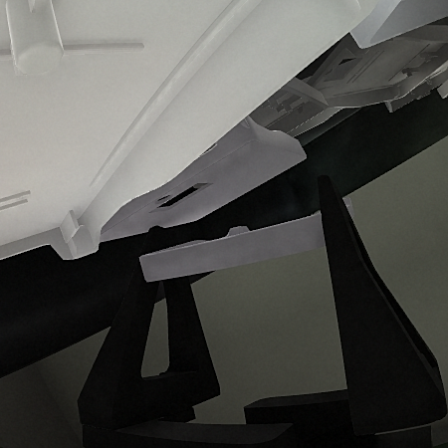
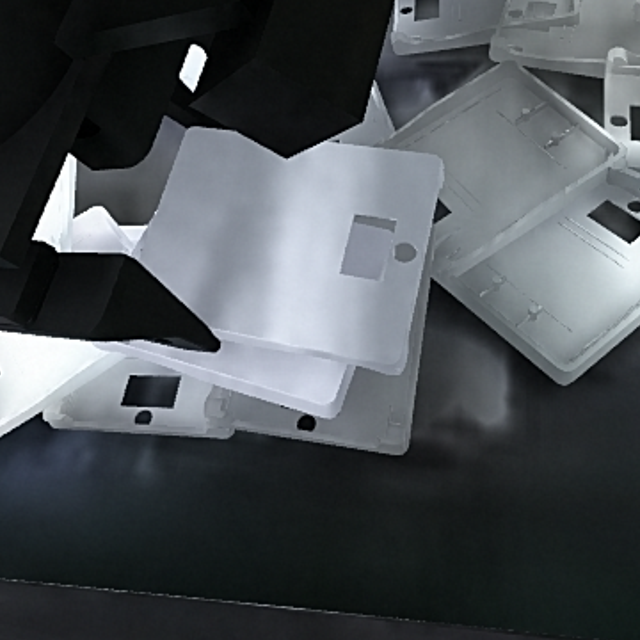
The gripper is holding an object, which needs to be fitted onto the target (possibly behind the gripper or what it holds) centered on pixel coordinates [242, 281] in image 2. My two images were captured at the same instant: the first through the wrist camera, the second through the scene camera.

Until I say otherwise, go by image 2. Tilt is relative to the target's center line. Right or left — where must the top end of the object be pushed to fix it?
It must be pushed to the right.

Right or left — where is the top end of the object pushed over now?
It is pushed over to the left.

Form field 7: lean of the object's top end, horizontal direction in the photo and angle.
Left, 8°

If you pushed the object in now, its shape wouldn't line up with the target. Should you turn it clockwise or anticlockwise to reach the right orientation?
Turn it clockwise.

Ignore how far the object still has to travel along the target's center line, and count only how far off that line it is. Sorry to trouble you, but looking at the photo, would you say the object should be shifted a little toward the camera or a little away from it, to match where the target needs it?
away

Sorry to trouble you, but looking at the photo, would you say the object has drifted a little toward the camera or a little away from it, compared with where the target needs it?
toward

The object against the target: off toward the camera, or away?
toward the camera

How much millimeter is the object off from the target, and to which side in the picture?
17 mm to the right

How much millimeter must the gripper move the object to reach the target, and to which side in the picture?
17 mm to the left

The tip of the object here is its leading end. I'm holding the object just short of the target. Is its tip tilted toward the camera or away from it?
Away from the camera.
